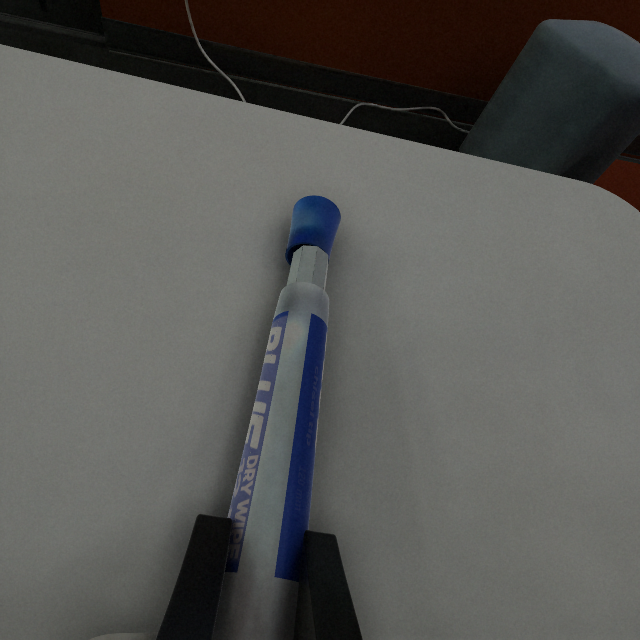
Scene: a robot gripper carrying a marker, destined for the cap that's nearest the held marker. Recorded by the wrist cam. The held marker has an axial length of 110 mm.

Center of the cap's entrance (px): (306, 258)
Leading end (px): (311, 259)
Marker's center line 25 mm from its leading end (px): (302, 313)
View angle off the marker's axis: 43°
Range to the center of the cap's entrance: 14.1 cm
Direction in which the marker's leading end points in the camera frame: [0.10, -0.78, 0.62]
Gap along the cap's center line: 1.1 mm
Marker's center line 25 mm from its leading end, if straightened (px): (298, 316)
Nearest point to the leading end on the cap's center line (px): (306, 260)
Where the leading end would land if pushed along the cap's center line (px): (311, 256)
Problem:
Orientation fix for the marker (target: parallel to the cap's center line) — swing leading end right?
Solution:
Yes
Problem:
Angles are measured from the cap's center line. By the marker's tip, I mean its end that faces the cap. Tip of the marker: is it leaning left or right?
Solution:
Left.
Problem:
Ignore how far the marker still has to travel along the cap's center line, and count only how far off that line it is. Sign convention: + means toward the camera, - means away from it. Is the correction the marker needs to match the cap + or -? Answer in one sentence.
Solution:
The correction is -.
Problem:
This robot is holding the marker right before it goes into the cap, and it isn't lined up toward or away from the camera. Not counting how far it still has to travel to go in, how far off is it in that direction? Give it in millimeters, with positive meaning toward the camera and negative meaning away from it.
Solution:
+1.5 mm
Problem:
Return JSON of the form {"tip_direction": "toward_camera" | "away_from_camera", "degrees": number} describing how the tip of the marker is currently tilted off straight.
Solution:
{"tip_direction": "away_from_camera", "degrees": 4}
